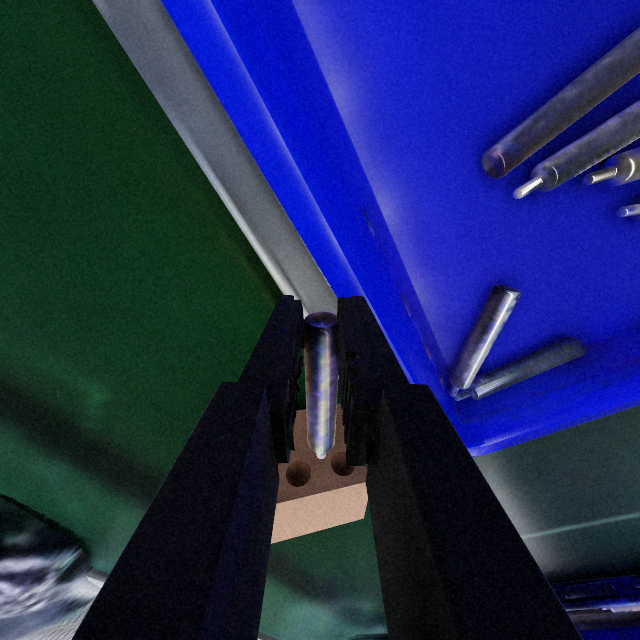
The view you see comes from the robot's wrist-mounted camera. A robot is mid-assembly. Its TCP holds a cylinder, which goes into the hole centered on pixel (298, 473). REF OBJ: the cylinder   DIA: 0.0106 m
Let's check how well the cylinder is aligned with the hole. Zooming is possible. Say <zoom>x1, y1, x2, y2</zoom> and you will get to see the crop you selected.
<zoom>210, 350, 450, 590</zoom>
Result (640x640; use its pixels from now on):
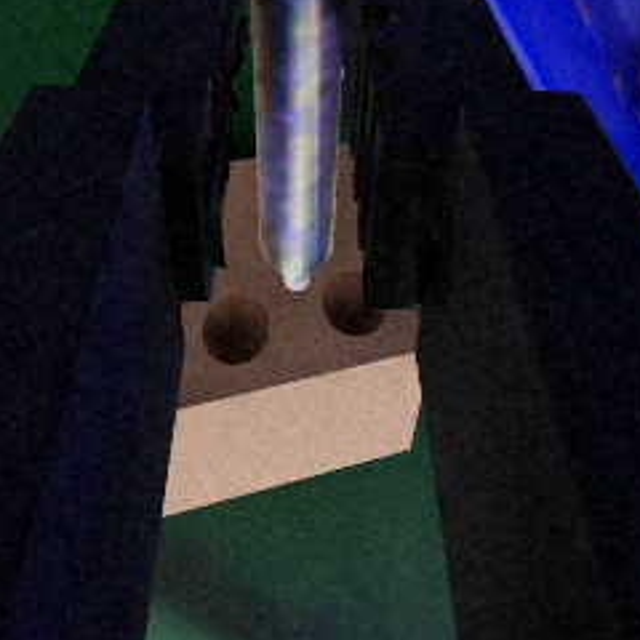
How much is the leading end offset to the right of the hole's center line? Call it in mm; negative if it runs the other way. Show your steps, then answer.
Leading end at (296, 282), hole at (236, 328)
Gap along the axis ≈ 29.8 mm
Pushed straight in, it lands at (293, 383)
Its miss has a component of 56.4 px right
Scale that way ≈ 5.43 px/mm
Offset = 56.4 / 5.43 = 10.4 mm
=> 10.4
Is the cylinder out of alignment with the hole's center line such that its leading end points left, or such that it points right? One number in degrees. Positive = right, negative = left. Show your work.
Leading end at (296, 282)
50 mm back along its center line: (297, 30)
If it were straight, that would be at (304, 27)
The difference has a component of 7.1 px left
At about 8.5 px/mm, that's 7.1 / 8.5 = 0.8 mm
Its tail end leans asin(0.8 / 50) = 1° that way, so its leading end points right
=> 1
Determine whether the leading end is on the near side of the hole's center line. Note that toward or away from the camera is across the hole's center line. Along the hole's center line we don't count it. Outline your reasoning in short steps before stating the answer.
Leading end at (296, 282), hole at (236, 328)
Gap along the axis ≈ 29.8 mm
Pushed straight in, it lands at (293, 383)
Its miss has a component of 57.9 px to the near side
Scale that way ≈ 5.84 px/mm
Offset = 57.9 / 5.84 = 9.9 mm
=> Yes
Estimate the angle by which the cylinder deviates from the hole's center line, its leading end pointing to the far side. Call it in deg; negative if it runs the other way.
1
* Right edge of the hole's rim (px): (270, 326)
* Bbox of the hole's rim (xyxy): [201, 294, 270, 365]
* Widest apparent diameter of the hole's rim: 72 px
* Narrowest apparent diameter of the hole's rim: 66 px
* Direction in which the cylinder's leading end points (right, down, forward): [0.00, 0.87, 0.49]
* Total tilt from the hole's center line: 1°
